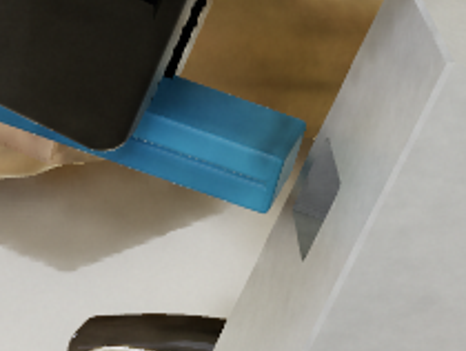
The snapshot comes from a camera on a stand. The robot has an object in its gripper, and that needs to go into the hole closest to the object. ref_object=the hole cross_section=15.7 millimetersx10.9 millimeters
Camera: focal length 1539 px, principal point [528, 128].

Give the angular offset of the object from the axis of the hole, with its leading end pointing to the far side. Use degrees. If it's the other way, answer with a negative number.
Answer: -18.3

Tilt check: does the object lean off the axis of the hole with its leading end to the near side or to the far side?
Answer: near side

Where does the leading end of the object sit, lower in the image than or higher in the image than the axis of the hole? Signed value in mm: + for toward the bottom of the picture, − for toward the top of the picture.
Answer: -2.2

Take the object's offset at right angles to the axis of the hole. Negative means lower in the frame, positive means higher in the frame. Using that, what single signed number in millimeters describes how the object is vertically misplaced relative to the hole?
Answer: +2.2 mm

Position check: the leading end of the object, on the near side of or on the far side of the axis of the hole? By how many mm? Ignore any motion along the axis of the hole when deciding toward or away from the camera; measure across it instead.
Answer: far side, 6.7 mm

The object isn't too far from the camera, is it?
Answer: Yes, it is.

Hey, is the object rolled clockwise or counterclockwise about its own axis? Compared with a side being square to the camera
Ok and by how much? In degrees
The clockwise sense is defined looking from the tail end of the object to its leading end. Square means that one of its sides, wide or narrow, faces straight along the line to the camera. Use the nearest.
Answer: clockwise, 26.7°

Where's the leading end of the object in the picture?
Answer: [288, 167]

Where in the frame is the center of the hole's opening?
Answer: [315, 197]

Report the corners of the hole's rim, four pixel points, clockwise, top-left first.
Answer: [327, 134], [341, 185], [302, 264], [291, 208]

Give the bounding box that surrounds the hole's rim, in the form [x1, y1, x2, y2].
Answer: [291, 134, 341, 264]

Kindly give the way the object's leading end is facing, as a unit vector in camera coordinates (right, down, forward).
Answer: [0.94, 0.34, 0.05]

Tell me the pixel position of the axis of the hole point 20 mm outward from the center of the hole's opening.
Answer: [157, 139]

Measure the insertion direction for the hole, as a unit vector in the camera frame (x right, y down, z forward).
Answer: [0.87, 0.35, 0.36]

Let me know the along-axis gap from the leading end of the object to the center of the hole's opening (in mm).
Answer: 2.9 mm

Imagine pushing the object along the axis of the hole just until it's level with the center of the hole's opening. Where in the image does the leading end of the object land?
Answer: [309, 175]

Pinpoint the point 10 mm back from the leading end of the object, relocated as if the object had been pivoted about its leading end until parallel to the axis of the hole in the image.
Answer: [212, 139]
